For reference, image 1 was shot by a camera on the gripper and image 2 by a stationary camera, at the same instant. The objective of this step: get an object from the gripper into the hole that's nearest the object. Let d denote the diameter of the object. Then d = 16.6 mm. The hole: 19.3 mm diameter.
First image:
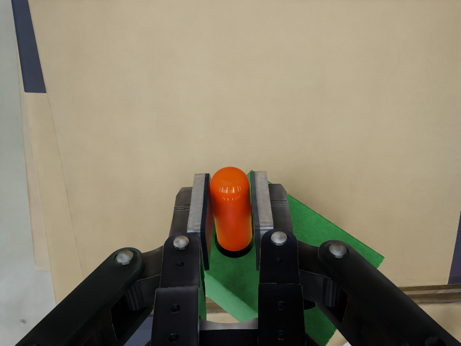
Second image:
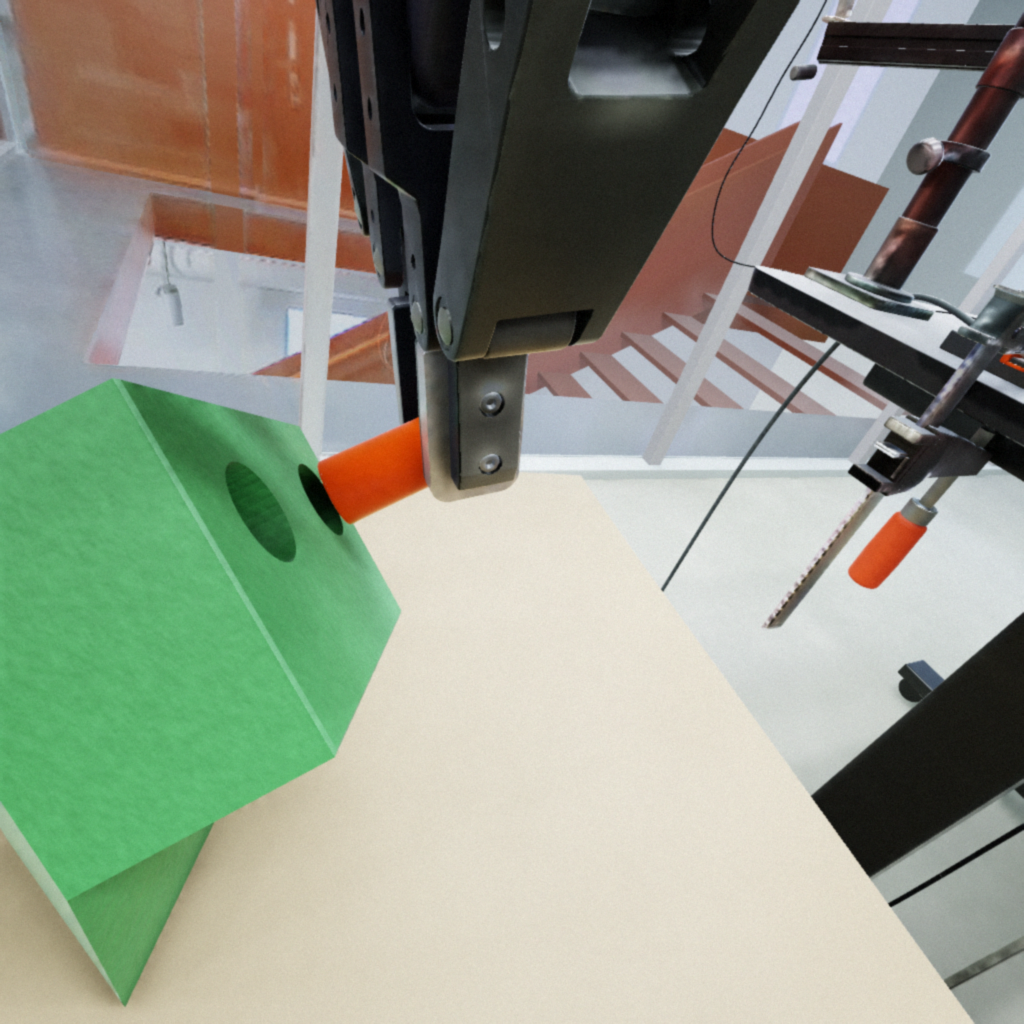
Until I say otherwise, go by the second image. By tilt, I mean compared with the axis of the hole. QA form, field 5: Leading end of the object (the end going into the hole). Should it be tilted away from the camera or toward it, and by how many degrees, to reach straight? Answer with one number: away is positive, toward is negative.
3°
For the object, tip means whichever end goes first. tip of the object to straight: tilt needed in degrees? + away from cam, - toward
+3°
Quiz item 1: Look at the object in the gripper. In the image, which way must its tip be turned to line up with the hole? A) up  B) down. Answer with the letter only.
B
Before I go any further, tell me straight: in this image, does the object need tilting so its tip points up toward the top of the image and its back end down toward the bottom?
No
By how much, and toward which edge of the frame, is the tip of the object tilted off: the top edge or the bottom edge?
2° toward the top edge
